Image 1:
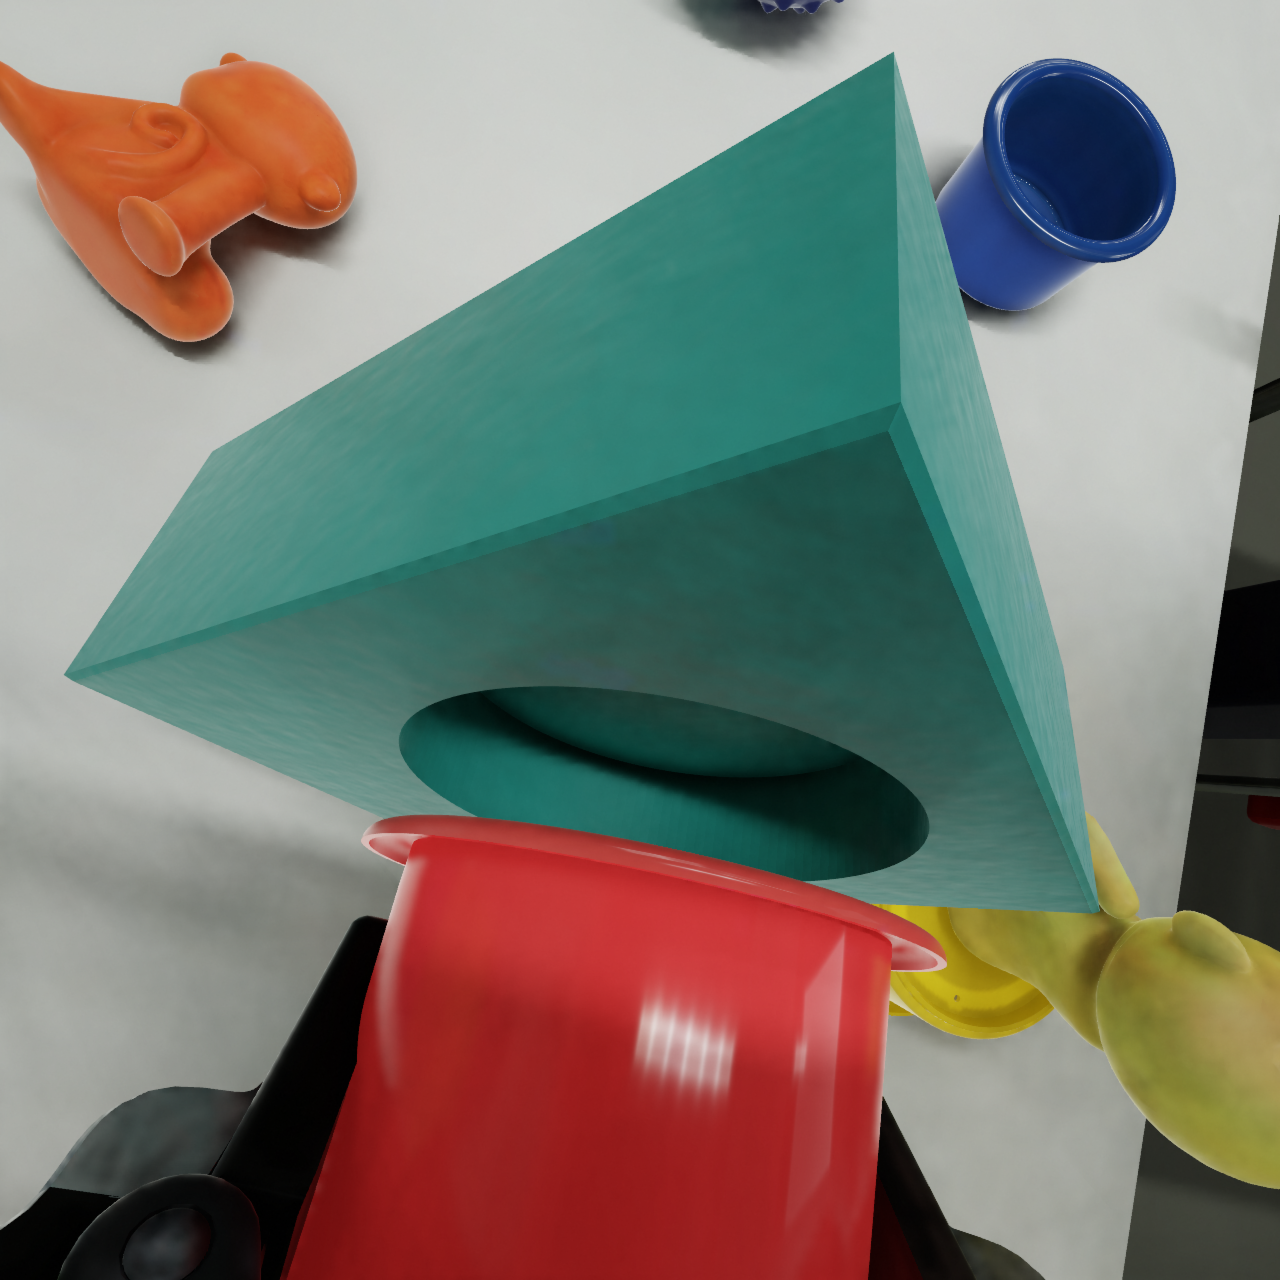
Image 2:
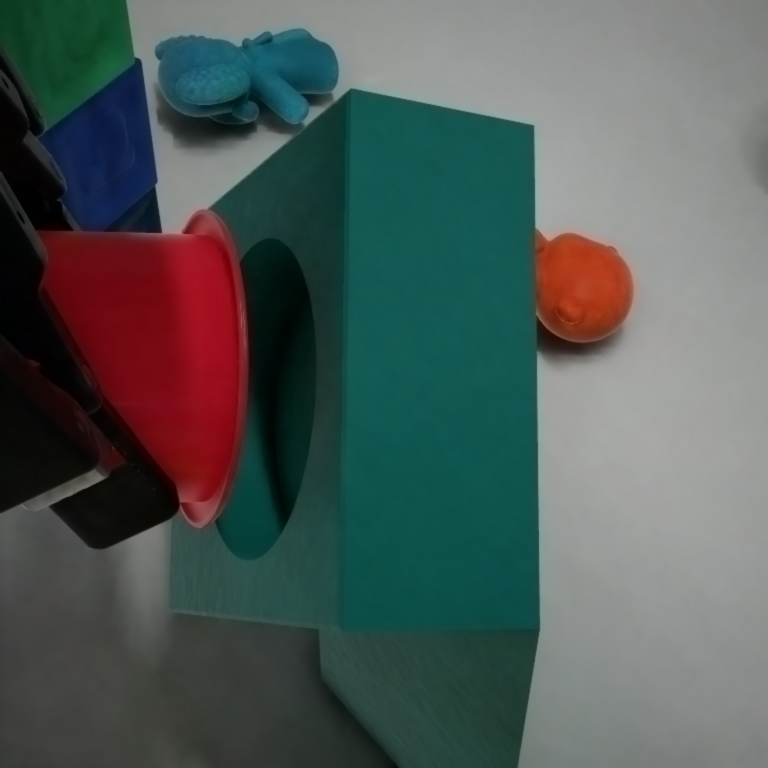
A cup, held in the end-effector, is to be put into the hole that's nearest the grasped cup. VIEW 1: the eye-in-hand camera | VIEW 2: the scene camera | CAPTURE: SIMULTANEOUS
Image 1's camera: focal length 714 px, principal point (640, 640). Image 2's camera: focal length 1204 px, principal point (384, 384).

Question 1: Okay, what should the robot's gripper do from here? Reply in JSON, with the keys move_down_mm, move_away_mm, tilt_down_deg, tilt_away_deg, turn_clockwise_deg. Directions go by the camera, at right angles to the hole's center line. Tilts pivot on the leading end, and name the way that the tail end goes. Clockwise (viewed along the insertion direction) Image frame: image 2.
{"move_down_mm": 5.9, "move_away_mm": 3.8, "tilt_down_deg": -4, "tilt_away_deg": -3, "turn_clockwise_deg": 0}
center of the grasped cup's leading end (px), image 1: (647, 888)
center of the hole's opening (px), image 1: (653, 809)
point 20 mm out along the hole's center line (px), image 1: (629, 957)
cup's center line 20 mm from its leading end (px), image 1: (613, 1066)
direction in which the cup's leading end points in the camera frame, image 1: [0.20, -0.88, 0.43]
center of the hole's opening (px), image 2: (253, 398)
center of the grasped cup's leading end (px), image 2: (208, 368)
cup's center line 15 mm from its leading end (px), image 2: (141, 367)
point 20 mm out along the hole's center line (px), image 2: (168, 392)
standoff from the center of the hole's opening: 12.5 mm
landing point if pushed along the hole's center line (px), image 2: (260, 373)
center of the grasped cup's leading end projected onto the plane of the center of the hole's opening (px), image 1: (662, 795)
